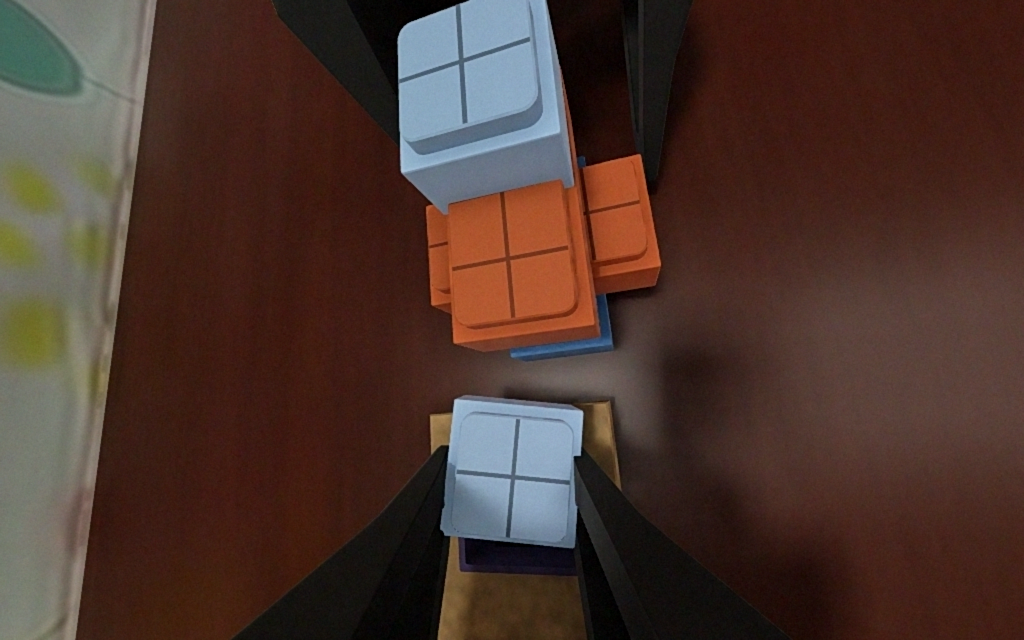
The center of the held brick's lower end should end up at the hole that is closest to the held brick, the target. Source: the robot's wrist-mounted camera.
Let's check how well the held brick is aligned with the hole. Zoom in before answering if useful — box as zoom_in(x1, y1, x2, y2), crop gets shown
zoom_in(380, 270, 730, 620)
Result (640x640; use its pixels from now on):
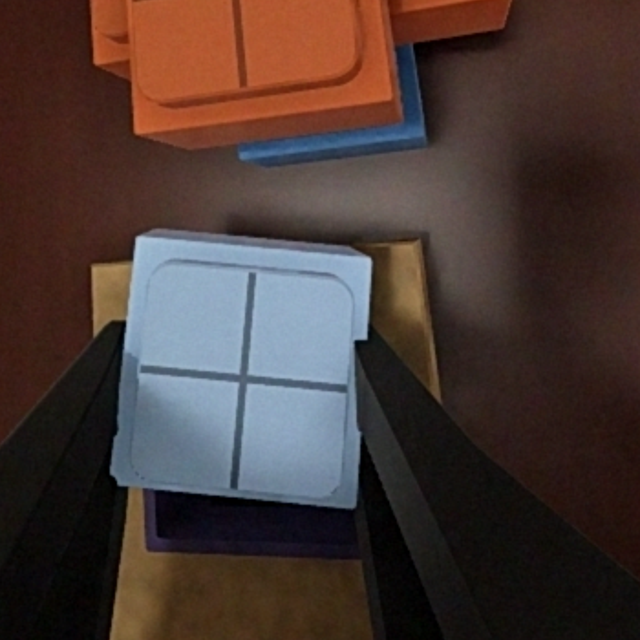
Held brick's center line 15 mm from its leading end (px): x=243, y=361
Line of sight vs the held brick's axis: 11°
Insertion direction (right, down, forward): [0.27, 0.17, 0.95]
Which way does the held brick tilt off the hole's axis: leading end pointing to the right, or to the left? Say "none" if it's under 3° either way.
Left
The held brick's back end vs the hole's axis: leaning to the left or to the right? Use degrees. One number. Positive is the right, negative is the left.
16
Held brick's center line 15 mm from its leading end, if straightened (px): x=213, y=356
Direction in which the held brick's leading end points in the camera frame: [0.01, 0.14, 0.99]
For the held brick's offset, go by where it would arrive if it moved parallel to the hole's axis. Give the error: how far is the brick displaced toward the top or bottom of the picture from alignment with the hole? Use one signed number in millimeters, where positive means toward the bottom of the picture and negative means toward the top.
-14.0 mm
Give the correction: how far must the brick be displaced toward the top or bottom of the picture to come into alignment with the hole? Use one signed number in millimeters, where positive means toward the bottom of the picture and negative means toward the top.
+14.0 mm
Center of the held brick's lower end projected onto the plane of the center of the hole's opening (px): x=254, y=333
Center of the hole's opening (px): x=251, y=423
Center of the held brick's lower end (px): x=243, y=339
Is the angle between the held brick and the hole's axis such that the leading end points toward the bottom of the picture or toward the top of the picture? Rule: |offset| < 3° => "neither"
neither
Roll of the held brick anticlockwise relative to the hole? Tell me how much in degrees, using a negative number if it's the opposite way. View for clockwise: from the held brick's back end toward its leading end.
-10
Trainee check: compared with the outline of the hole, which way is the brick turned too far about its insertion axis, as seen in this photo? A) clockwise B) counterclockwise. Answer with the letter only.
A
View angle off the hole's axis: 21°
